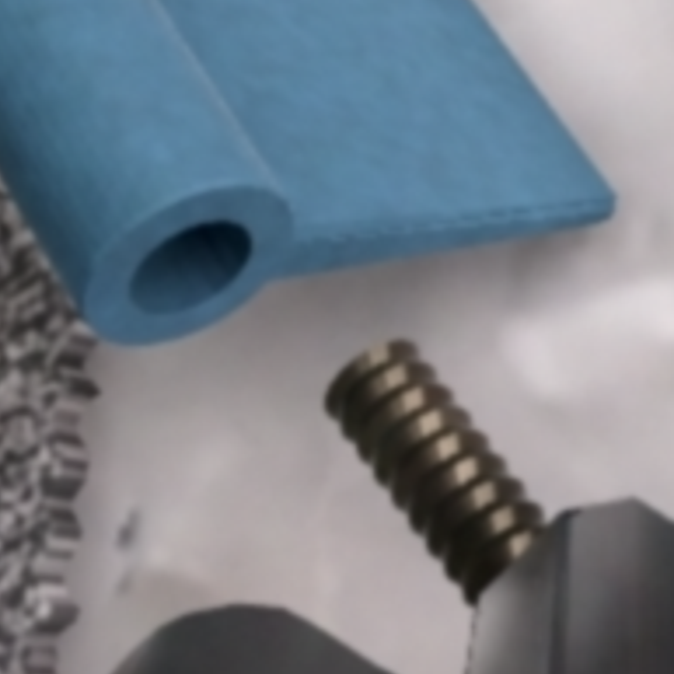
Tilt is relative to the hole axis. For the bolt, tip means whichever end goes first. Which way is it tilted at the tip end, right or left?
left
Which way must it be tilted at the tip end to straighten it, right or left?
right
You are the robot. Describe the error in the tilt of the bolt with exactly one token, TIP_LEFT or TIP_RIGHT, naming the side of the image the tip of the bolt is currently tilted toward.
TIP_LEFT
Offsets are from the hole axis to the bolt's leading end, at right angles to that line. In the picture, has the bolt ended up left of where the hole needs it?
No
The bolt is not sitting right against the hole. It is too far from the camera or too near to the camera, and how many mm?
Too far from the camera, by 4.5 mm.
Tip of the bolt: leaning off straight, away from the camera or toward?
Away
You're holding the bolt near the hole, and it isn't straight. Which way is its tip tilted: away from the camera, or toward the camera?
away
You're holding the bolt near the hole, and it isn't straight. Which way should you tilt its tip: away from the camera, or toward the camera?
toward
